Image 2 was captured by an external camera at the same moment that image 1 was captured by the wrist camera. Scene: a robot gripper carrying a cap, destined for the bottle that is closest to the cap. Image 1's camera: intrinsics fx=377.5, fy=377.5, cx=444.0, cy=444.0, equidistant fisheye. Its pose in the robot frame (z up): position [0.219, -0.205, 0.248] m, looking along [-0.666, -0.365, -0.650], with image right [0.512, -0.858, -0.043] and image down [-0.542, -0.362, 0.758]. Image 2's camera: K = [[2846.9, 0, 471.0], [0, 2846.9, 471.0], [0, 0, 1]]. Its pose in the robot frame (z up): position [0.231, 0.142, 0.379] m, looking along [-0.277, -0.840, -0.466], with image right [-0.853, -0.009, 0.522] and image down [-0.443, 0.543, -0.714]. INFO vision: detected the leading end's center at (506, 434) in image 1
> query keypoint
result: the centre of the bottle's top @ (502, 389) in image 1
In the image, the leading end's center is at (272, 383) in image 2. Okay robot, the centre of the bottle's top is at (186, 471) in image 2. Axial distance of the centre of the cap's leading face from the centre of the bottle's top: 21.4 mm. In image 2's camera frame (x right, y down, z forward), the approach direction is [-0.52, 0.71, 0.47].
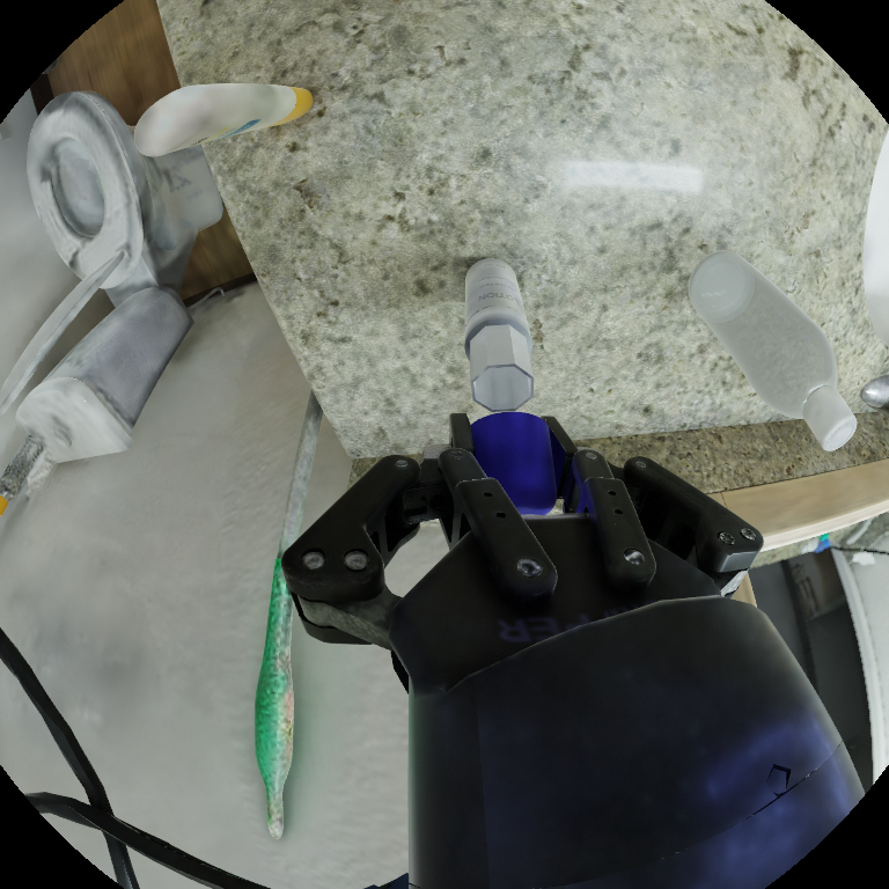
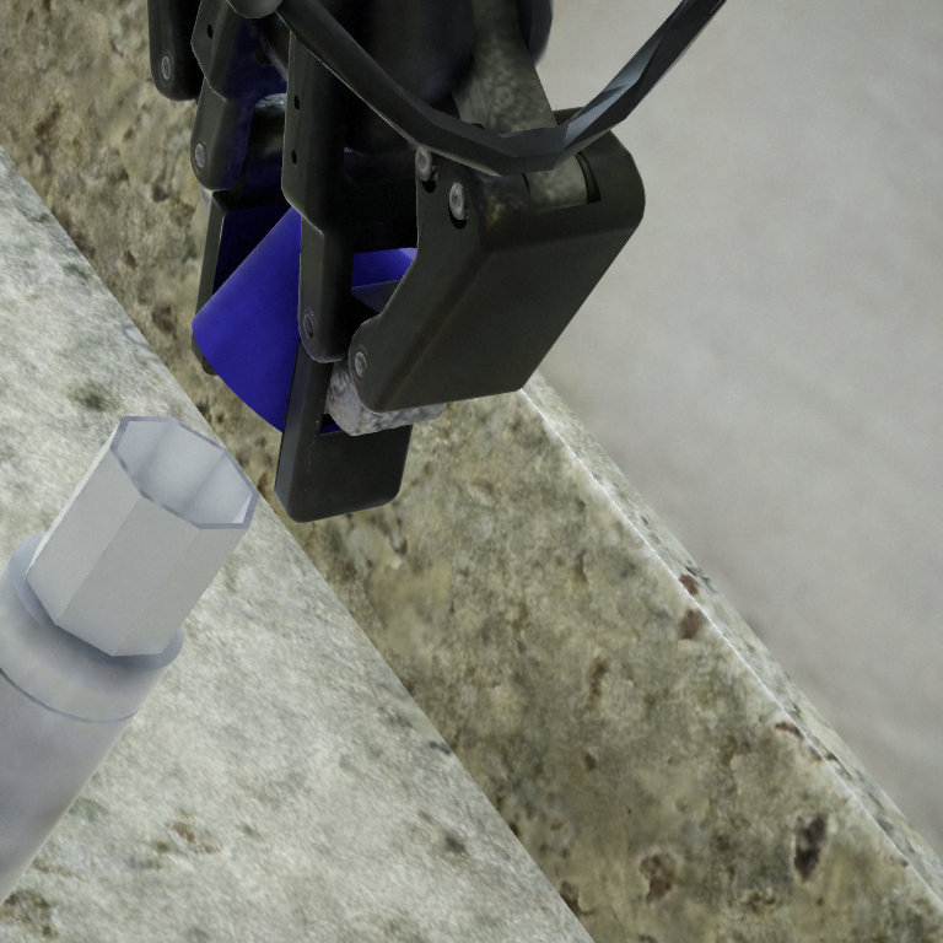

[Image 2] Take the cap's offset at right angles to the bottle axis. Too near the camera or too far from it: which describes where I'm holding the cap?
Too far from it.
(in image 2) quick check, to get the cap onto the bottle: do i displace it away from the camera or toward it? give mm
toward the camera, 5.8 mm
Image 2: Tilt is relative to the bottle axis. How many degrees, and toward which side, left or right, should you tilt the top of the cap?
7 degrees, left
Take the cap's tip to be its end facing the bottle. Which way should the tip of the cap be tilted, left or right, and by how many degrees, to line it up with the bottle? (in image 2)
Right, 7 degrees
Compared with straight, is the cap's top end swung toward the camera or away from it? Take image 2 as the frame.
The top end is swung away from the camera.
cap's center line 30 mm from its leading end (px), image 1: (512, 501)
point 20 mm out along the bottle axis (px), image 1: (505, 421)
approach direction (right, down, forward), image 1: [0.04, -0.76, 0.65]
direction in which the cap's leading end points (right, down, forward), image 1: [0.00, -0.88, 0.47]
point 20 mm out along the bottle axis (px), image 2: (240, 389)
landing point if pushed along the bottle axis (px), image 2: (214, 470)
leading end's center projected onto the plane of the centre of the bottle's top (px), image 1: (503, 400)
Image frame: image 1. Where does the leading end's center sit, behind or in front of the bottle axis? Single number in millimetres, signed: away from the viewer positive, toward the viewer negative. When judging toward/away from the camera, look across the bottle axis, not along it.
7.1
